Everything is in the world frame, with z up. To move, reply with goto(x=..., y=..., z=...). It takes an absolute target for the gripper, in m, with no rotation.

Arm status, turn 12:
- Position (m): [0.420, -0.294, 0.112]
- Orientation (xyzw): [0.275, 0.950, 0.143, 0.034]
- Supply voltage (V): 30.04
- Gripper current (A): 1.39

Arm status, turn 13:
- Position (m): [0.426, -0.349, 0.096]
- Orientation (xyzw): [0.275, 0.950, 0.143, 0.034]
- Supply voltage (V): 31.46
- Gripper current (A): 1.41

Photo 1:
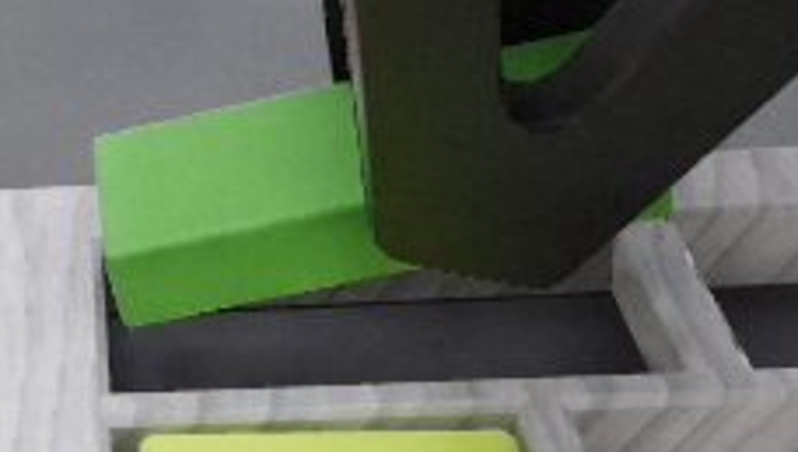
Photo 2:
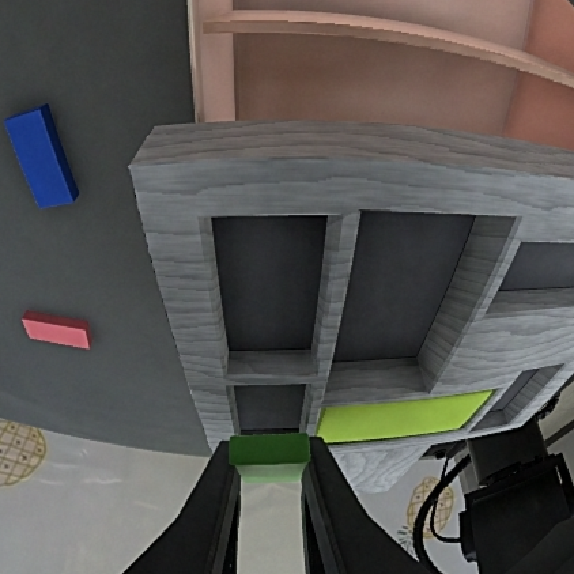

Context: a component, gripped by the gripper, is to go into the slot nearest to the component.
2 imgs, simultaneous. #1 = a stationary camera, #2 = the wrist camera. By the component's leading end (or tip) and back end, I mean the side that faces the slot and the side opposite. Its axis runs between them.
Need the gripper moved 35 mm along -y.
goto(x=0.426, y=-0.384, z=0.096)
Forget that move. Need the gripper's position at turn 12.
[0.420, -0.294, 0.112]
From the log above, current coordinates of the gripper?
[0.426, -0.349, 0.096]
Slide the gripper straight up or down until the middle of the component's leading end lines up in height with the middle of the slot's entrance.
goto(x=0.426, y=-0.349, z=0.087)
